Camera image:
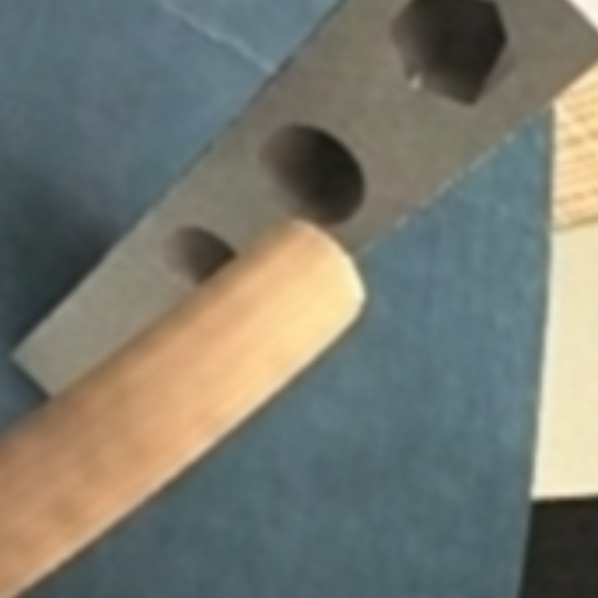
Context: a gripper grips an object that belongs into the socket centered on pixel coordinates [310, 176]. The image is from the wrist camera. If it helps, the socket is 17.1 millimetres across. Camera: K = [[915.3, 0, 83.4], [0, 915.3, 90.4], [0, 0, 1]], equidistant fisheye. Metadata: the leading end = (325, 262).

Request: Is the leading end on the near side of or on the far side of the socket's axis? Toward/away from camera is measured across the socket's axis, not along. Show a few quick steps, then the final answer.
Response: Leading end at (325, 262), socket at (310, 176)
Gap along the axis ≈ 21.0 mm
Pushed straight in, it lands at (390, 168)
Its miss has a component of 53.5 px to the near side
Scale that way ≈ 5.42 px/mm
Offset = 53.5 / 5.42 = 9.9 mm
Final answer: Near side
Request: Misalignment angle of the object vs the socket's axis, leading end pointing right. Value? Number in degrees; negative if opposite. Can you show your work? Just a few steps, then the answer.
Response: Leading end at (325, 262)
30 mm back along its center line: (130, 423)
If it were straight, that would be at (192, 441)
The difference has a component of 58.0 px left
At about 9.58 px/mm, that's 58.0 / 9.58 = 6.1 mm
Its rear end leans asin(6.1 / 30) = 12° that way, so its leading end points right
Final answer: 12
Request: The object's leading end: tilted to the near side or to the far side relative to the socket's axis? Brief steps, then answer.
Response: If it were straight, the object would be seen about 47° from end-on
It's seen about 64° from end-on
Its rear end leans 64 - 47 = 17° to the far side, so its leading end points to the near side
Final answer: Near side
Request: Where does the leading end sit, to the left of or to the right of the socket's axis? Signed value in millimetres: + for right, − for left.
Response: 8.4
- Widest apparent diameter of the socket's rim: 119 px
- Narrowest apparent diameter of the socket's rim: 87 px
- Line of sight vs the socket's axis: 43 degrees
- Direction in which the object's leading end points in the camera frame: [0.78, -0.52, 0.34]
